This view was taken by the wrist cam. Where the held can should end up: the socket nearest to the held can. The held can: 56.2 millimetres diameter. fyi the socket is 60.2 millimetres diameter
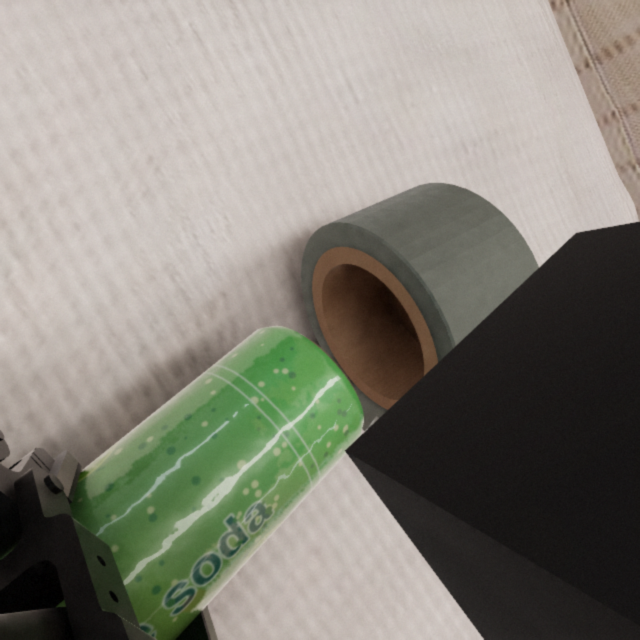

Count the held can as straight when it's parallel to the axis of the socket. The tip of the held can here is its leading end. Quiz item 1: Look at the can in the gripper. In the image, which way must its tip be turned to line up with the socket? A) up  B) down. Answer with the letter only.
B

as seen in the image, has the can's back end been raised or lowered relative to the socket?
it's been lowered.

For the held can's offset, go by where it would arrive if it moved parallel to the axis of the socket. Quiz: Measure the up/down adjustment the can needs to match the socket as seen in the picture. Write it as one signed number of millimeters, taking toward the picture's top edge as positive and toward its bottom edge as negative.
+4 mm

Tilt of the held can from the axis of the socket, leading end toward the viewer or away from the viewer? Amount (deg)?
1° away

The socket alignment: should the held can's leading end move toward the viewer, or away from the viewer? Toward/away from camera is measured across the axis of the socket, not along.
toward

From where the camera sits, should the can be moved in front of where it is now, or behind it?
in front

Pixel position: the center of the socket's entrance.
[368, 334]

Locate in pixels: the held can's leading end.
[315, 377]

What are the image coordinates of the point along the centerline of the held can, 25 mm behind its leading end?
[268, 420]

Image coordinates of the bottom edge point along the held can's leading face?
[356, 425]

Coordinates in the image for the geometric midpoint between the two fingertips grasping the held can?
[110, 552]

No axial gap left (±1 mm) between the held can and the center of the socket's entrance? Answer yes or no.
no

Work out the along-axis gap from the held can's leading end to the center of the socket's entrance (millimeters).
27

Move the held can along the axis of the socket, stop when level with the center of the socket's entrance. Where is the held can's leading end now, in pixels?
[367, 345]

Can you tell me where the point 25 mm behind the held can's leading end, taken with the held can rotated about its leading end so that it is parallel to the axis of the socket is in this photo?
[260, 409]

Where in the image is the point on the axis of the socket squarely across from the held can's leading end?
[314, 365]
